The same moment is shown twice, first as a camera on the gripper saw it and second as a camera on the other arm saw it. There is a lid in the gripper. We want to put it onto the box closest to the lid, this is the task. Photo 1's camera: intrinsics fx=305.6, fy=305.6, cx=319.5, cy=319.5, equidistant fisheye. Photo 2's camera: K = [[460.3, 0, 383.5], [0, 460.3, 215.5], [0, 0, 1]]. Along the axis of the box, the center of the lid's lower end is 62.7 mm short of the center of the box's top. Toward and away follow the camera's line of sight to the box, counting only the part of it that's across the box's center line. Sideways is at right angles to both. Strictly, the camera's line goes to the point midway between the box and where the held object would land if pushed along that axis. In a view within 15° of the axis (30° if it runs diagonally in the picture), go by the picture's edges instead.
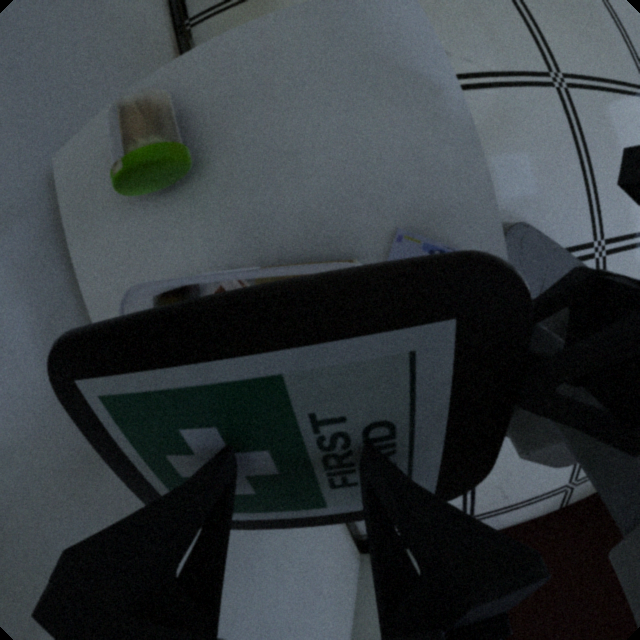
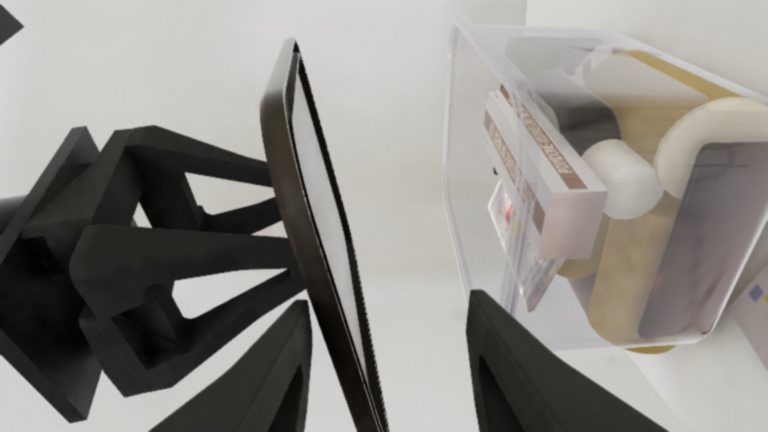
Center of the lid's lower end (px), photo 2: (335, 209)
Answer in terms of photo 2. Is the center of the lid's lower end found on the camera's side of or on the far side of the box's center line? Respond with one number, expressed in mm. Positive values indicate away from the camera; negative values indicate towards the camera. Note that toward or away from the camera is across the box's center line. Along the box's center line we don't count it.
-41
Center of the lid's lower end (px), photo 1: (285, 447)
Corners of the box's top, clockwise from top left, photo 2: (449, 7), (531, 103), (486, 399), (440, 191)
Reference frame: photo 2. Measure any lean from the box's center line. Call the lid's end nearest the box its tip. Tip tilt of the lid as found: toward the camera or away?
As found, the tip is tilted 4° away from the camera.
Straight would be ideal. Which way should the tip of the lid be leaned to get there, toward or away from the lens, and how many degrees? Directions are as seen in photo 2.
Toward the lens, 4°
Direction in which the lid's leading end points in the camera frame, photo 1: [-0.04, -0.45, 0.89]
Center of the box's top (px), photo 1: (240, 378)
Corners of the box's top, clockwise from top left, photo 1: (109, 287), (393, 259), (391, 460), (158, 441)
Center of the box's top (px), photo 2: (464, 167)
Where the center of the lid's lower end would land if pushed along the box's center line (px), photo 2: (481, 206)
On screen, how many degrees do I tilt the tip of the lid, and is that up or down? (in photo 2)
13°, down
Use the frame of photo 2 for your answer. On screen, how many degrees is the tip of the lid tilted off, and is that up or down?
13°, up
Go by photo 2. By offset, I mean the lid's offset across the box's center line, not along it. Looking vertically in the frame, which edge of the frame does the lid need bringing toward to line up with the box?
The top edge
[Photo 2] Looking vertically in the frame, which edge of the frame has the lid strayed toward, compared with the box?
The bottom edge
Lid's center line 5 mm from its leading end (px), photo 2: (324, 212)
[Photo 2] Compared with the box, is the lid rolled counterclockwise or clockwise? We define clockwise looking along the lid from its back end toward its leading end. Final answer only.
Counterclockwise
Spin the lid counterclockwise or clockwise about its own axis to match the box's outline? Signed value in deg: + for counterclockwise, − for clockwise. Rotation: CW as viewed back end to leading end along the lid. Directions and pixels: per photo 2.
-5
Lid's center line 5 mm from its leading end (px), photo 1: (285, 457)
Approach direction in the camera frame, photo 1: [0.14, -0.31, 0.94]
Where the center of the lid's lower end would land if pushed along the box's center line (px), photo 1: (312, 373)
